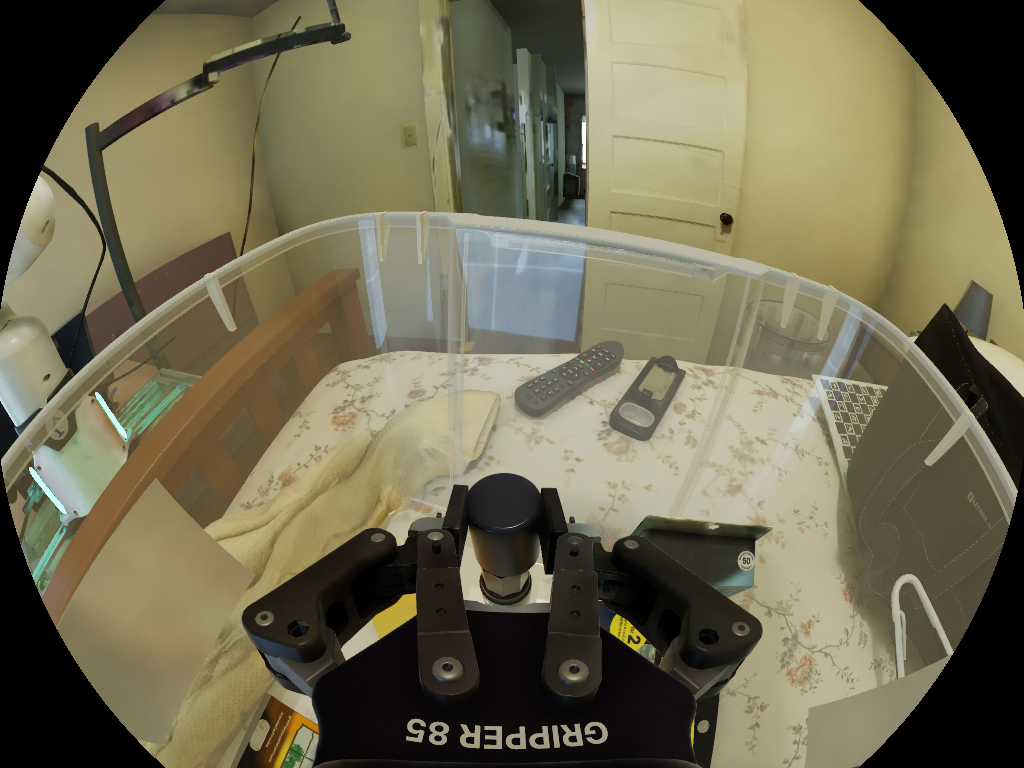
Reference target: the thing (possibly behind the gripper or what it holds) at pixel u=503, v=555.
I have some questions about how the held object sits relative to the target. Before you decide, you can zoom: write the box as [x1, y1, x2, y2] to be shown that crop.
[440, 490, 570, 620]
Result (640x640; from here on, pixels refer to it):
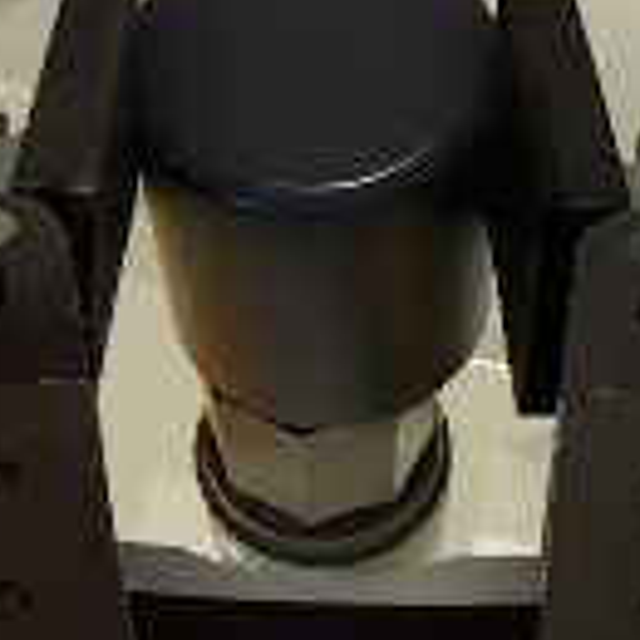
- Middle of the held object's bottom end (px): [330, 287]
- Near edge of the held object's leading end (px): [342, 429]
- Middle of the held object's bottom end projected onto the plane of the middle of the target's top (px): [333, 333]

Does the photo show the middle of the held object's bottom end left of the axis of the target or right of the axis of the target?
Right

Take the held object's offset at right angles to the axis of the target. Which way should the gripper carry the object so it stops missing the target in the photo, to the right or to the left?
It should carry it to the left.

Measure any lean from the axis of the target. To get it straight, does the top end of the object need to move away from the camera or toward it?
Toward
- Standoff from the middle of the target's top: 12.7 mm

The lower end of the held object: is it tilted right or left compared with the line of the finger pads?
Right
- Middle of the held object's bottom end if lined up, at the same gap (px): [307, 274]
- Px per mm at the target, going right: 8.9
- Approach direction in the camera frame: [0.02, 0.79, 0.62]

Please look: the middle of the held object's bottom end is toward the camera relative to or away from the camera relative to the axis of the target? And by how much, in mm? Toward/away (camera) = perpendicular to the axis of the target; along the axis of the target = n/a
Toward, 1.7 mm
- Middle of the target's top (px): [311, 321]
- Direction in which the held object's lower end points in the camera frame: [0.03, 0.82, 0.56]
